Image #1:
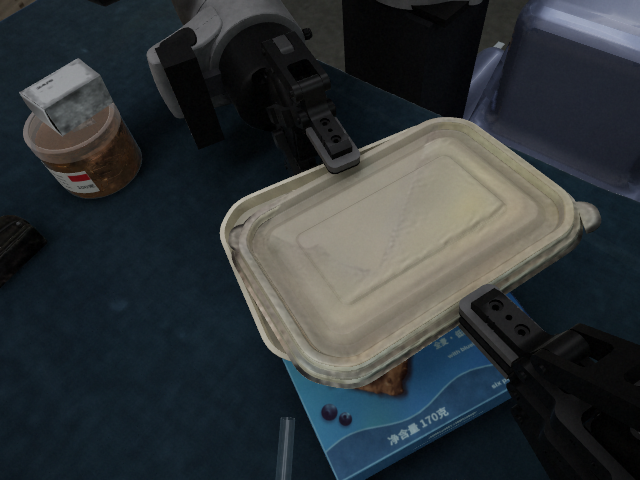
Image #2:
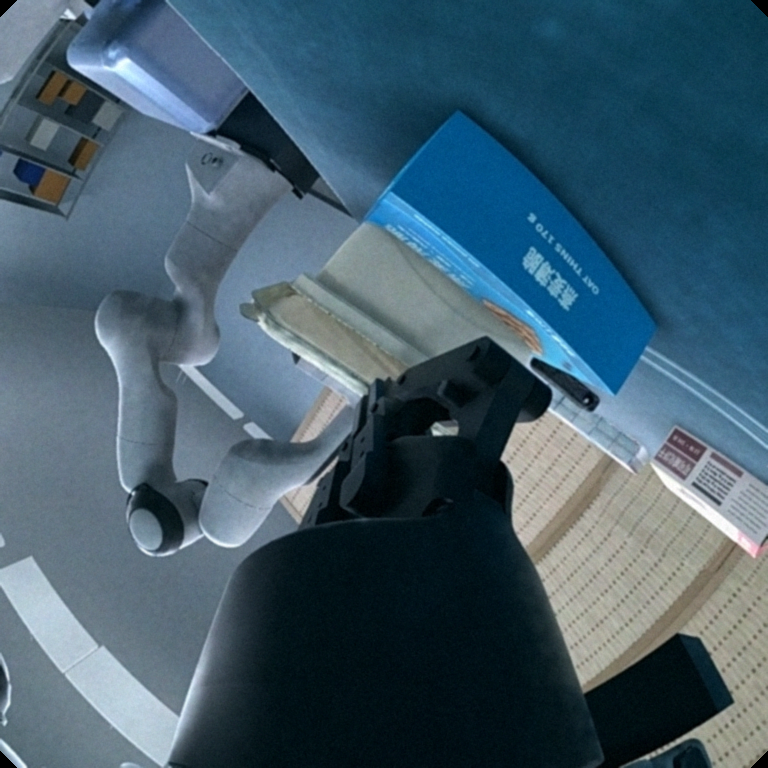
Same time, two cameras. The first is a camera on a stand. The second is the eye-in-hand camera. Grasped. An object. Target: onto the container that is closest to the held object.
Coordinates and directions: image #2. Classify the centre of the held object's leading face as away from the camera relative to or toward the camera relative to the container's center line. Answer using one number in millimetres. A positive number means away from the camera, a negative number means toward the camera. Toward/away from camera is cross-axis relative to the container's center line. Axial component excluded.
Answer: -17
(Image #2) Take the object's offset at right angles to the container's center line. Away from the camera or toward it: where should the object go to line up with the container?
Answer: Away from it
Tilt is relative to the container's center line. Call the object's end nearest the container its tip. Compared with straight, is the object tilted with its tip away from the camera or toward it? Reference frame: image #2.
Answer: It's tilted with its tip toward the camera.
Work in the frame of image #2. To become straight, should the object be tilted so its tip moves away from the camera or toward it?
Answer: It should be tilted so its tip moves away from the camera.
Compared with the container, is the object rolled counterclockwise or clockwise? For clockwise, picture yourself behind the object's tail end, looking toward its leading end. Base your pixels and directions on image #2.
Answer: counterclockwise
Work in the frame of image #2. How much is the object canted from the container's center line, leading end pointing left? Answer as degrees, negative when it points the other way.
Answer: -1
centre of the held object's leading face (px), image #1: [400, 232]
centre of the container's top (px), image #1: [375, 227]
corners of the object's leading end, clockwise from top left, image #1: [216, 236], [451, 110], [609, 227], [322, 415]
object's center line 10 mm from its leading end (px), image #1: [400, 221]
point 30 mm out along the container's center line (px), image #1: [376, 197]
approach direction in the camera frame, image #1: [0.08, 0.53, 0.84]
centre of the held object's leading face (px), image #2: [385, 359]
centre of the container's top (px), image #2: [397, 350]
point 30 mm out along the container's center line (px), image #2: [374, 383]
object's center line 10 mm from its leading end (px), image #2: [377, 370]
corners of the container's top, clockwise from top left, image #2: [283, 284], [297, 277], [456, 386], [520, 444]
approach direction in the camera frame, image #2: [0.58, -0.80, -0.16]
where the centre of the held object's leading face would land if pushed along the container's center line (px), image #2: [392, 349]
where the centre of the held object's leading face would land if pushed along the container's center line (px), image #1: [399, 240]
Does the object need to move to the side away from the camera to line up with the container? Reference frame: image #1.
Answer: Yes
